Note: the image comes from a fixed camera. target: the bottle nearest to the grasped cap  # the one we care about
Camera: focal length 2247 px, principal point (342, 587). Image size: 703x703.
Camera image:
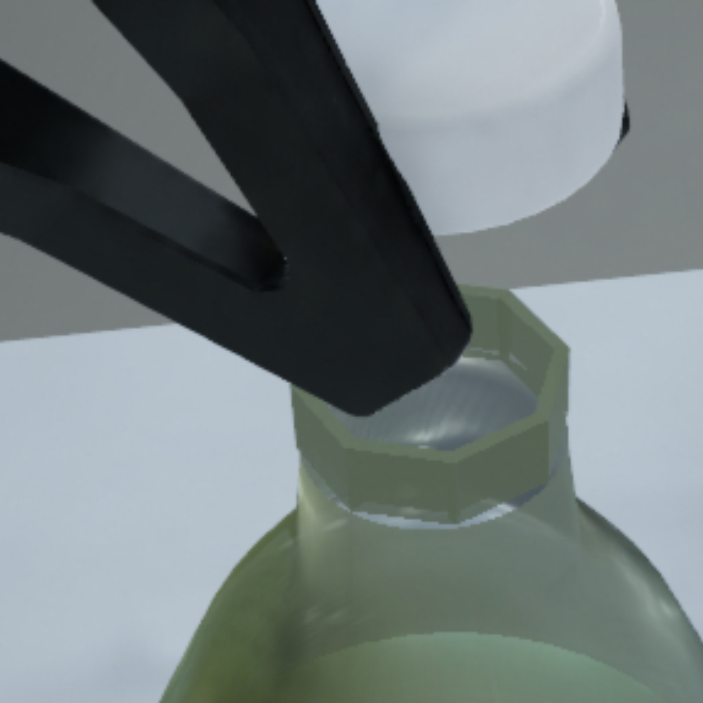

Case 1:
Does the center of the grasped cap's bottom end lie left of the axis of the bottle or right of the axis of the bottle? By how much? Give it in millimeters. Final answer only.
right, 2 mm

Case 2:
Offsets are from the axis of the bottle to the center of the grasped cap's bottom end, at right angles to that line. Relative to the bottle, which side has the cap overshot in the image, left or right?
Right

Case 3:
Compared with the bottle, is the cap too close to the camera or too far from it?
Too far

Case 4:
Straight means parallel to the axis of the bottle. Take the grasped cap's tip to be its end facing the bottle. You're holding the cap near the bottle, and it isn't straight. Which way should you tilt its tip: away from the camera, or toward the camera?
away

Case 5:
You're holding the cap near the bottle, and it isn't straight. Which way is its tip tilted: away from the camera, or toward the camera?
toward

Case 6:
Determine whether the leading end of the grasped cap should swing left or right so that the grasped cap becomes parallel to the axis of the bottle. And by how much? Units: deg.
left, 3°

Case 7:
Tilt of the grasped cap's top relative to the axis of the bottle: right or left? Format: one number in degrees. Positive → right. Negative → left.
-3
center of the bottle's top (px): (430, 366)
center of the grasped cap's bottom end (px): (444, 137)
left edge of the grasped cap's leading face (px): (267, 153)

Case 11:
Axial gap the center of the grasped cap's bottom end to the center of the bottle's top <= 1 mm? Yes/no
no
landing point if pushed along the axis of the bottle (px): (450, 313)
